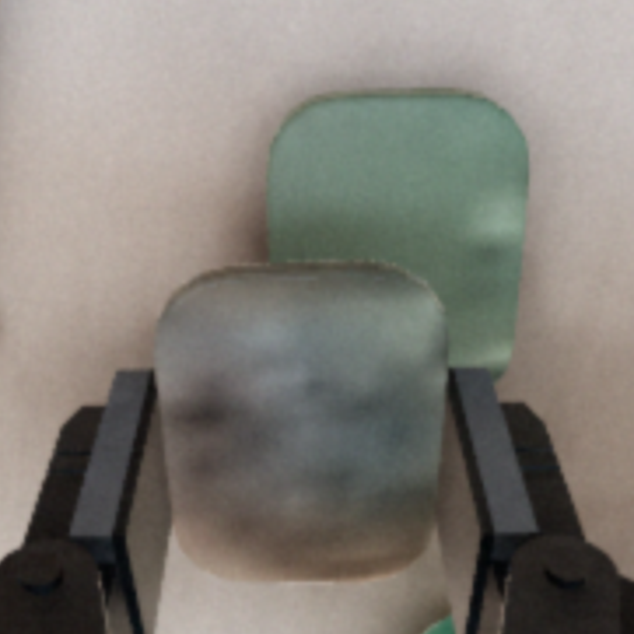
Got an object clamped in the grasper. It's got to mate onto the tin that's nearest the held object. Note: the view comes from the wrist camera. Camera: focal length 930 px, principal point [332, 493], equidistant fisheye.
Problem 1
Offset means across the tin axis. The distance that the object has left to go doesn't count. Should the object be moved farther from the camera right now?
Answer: No
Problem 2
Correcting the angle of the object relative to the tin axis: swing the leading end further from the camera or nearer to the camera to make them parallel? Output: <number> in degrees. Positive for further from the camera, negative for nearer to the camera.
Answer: 0
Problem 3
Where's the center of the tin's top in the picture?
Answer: [398, 264]
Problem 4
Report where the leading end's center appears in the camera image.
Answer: [301, 431]
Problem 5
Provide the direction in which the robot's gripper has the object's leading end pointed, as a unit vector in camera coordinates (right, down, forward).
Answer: [-0.03, -0.61, 0.79]
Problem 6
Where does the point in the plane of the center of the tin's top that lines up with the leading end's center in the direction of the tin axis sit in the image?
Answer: [299, 359]
